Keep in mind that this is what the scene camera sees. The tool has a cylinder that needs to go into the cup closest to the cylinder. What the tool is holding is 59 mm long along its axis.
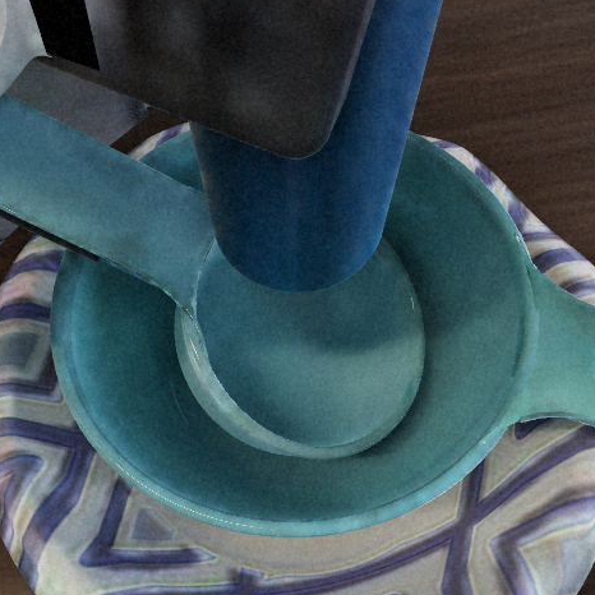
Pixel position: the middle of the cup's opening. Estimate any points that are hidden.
x=290, y=288
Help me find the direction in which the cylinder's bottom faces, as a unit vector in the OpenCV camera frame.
[0.04, 0.34, 0.94]
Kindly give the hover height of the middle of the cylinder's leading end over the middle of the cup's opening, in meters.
0.0073 m
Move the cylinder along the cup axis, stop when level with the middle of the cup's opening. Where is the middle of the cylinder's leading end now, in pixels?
x=297, y=246
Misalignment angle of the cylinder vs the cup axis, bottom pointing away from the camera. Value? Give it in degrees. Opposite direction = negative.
-1
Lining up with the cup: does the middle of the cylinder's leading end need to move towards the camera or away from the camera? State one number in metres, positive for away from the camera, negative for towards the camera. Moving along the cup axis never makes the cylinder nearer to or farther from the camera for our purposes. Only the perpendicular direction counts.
-0.0094
